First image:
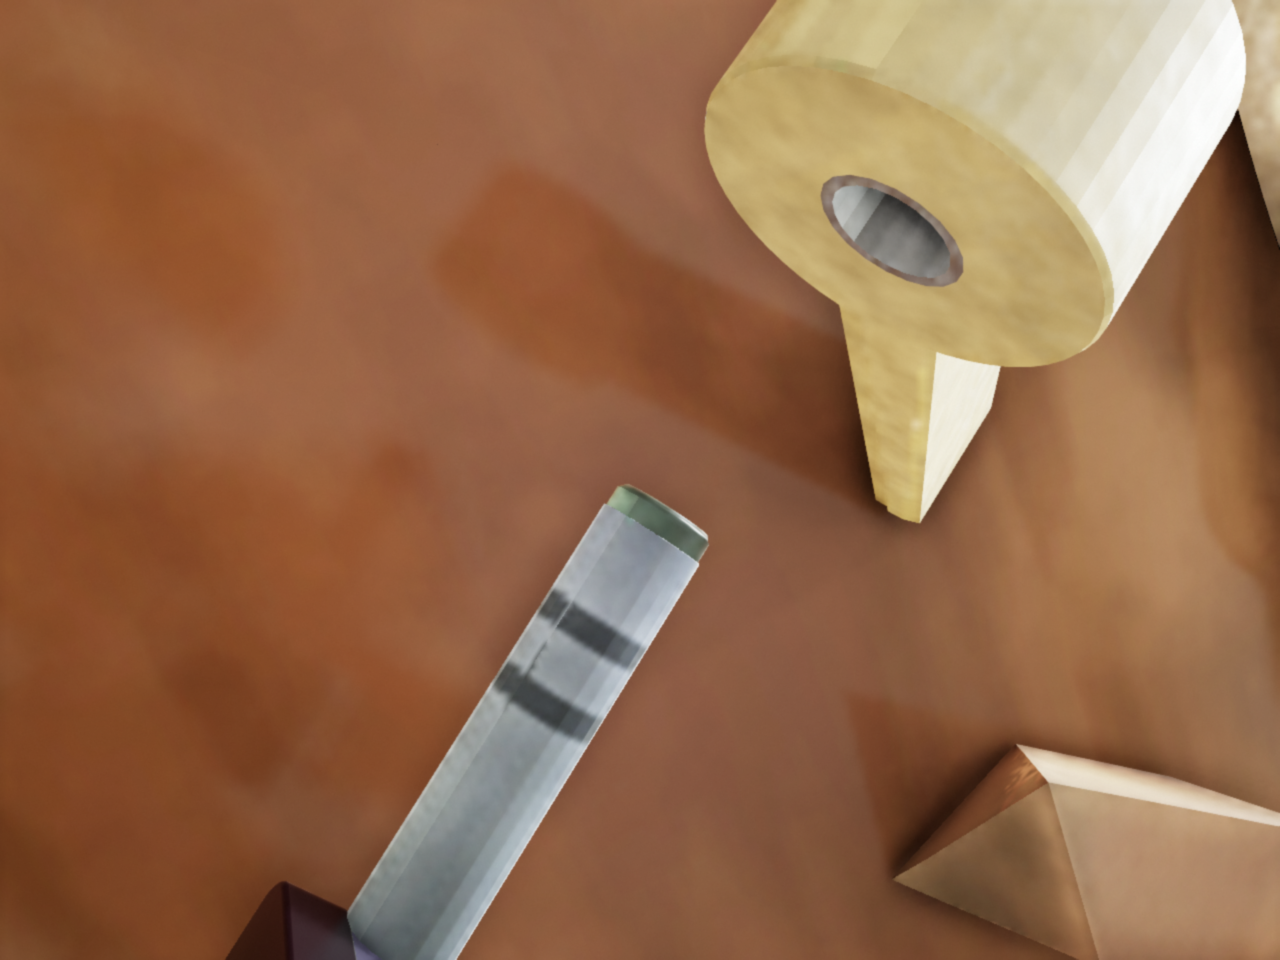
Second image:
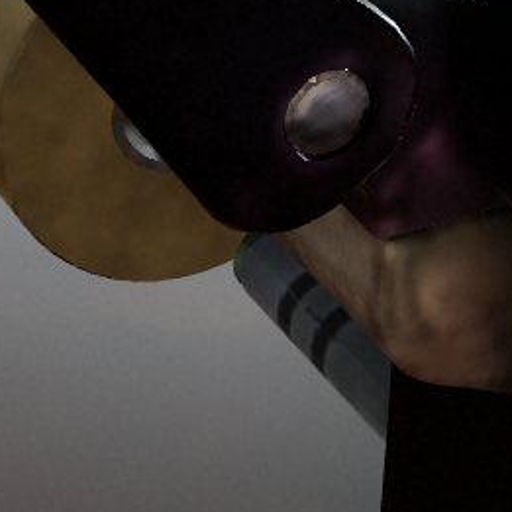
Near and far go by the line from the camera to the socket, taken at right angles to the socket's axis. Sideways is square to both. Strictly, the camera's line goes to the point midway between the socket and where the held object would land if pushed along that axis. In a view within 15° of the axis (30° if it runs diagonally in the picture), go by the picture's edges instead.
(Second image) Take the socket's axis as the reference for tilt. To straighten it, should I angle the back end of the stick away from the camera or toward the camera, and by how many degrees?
Toward the camera, 5 degrees
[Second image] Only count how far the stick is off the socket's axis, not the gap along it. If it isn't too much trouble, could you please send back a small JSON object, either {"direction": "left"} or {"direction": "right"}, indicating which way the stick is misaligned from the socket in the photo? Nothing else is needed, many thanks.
{"direction": "left"}
